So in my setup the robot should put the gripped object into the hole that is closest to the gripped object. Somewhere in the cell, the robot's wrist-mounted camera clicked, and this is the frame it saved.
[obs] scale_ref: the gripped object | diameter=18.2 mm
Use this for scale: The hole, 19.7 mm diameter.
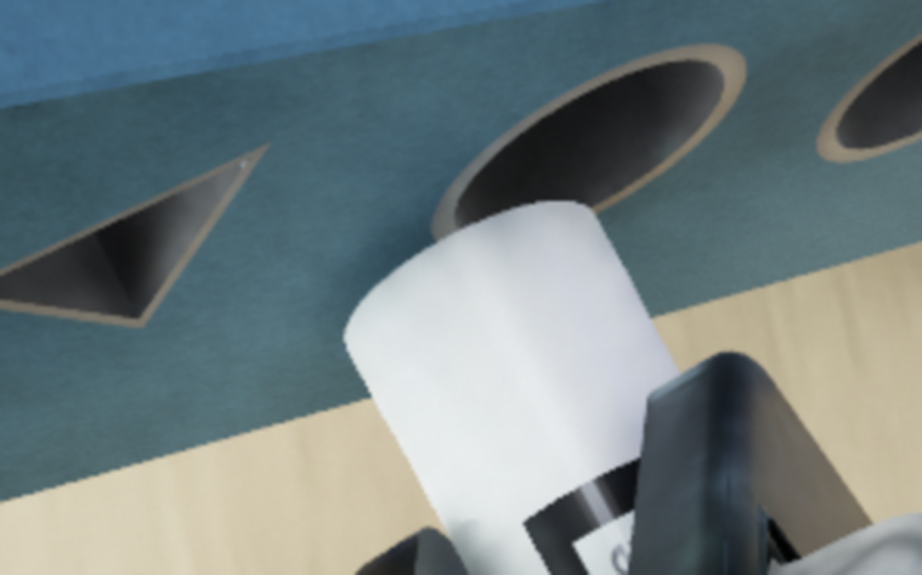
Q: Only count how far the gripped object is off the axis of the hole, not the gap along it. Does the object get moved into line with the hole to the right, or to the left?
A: right
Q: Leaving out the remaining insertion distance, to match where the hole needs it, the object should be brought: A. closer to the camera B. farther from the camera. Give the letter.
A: A
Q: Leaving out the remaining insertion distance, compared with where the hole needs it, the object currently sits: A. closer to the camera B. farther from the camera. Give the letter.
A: B
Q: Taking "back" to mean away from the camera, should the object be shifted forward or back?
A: forward
